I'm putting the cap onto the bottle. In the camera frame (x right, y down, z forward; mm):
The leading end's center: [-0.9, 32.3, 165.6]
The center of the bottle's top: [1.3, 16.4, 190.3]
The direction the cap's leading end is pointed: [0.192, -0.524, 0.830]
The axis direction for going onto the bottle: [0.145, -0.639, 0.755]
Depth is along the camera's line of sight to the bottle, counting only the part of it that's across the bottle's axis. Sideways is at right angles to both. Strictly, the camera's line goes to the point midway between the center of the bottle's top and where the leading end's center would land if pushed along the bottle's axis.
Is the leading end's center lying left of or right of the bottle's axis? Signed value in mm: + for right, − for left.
1.6
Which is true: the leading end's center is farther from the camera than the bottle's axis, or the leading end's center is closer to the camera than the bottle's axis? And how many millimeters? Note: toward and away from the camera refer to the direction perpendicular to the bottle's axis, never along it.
Closer, 4.1 mm
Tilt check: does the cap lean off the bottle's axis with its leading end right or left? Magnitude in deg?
Right, 4 degrees
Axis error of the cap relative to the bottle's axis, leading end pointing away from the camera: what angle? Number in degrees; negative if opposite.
7
